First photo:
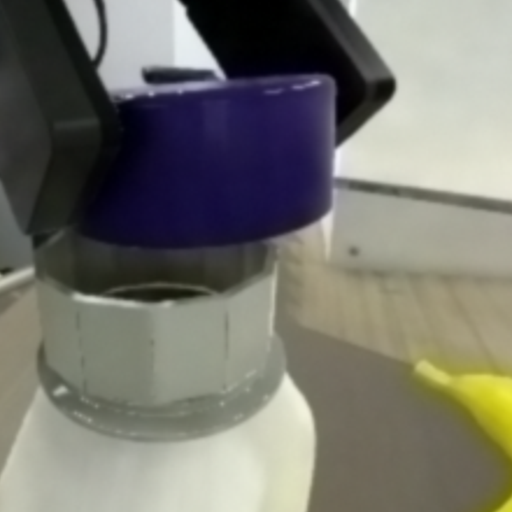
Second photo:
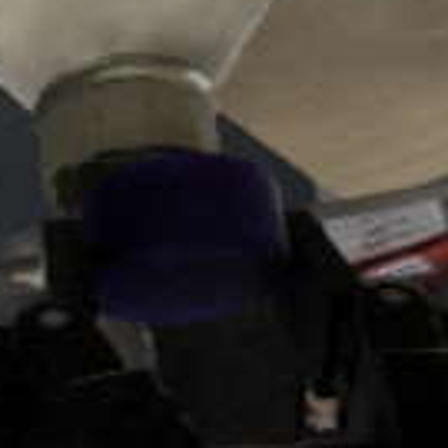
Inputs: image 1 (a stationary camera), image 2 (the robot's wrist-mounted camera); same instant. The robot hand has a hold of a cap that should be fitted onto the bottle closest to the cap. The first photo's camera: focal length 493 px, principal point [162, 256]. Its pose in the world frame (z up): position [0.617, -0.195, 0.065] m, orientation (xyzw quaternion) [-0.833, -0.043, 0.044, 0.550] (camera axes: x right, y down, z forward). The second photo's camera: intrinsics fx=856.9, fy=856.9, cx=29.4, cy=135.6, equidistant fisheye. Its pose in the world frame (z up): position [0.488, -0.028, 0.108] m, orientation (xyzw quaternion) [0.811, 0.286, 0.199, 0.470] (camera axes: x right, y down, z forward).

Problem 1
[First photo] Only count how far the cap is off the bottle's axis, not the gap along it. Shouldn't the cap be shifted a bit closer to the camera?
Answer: Yes
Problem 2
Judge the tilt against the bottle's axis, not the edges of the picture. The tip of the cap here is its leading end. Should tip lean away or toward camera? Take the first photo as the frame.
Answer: away
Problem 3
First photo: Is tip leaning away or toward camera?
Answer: toward
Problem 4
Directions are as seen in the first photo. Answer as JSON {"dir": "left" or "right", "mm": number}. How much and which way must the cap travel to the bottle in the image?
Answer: {"dir": "left", "mm": 5.5}
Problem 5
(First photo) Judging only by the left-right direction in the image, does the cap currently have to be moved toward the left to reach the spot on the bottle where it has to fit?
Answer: Yes
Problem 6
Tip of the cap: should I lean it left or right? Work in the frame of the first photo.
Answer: Left.
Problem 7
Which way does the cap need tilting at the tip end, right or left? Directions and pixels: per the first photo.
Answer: Left
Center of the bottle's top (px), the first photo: [155, 248]
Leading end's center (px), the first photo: [191, 206]
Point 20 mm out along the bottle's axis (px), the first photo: [151, 109]
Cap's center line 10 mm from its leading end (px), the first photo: [187, 140]
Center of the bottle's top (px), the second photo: [135, 188]
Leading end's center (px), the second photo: [176, 205]
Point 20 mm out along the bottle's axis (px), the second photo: [146, 283]
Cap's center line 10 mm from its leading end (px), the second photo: [182, 251]
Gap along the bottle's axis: 4.9 mm
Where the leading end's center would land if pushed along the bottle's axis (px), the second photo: [173, 183]
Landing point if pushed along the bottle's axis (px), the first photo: [191, 235]
